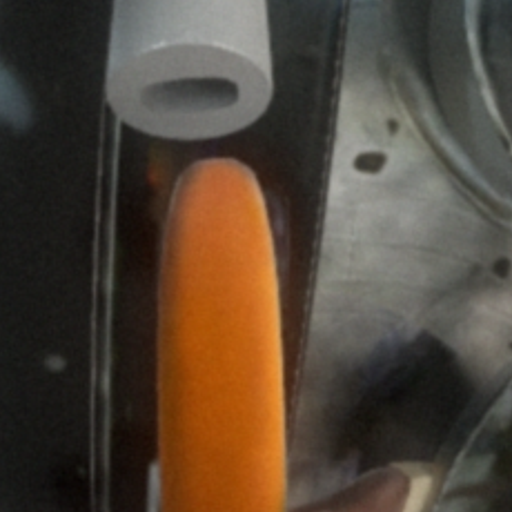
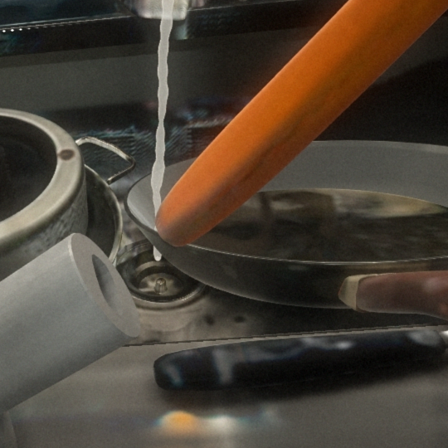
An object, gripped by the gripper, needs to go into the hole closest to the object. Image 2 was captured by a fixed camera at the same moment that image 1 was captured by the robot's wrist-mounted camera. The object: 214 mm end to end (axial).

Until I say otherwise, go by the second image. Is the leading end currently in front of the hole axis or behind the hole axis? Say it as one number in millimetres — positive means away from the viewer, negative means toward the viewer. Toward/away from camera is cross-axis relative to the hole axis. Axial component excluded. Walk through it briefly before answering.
The second image: leading end at (164, 234), hole at (107, 284)
The first image: leading end at (216, 169), hole at (189, 95)
Let g be the gap along the axis, d the offset away from the second image's camera, and s the offset downward in the second image
s ≈ -2.9 mm
In the second image it looks 17.8 mm out along the axis: 0.96 g + 0.29 d = 17.8
In the first image it looks 4.7 mm across the axis (right is positive): 0.78 d - 0.62 s = 4.7
Solving: g = 17.4 mm, d = 3.7 mm
Answer: 3.7

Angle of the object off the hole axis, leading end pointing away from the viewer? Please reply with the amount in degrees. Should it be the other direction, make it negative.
10

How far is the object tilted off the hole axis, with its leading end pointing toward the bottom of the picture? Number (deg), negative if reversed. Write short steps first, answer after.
Leading end at (164, 234)
50 mm back along its center line: (338, 61)
If it were straight, that would be at (369, 106)
The difference has a component of 53.0 px toward the top of the picture
At about 4.94 px/mm, that's 53.0 / 4.94 = 10.7 mm
Its back end leans asin(10.7 / 50) = 12° that way, so its leading end points toward the bottom of the picture
Answer: 12

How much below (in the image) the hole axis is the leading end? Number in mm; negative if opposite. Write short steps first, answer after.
Leading end at (164, 234), hole at (107, 284)
Gap along the axis ≈ 17.5 mm
Pushed straight in, it lands at (104, 271)
Its miss has a component of 11.7 px toward the top of the picture
Scale that way ≈ 4.05 px/mm
Offset = 11.7 / 4.05 = 2.9 mm
Answer: -2.9
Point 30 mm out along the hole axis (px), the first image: (189, 229)
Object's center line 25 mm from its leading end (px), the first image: (219, 274)
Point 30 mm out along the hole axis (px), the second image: (216, 217)
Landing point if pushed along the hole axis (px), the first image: (215, 96)
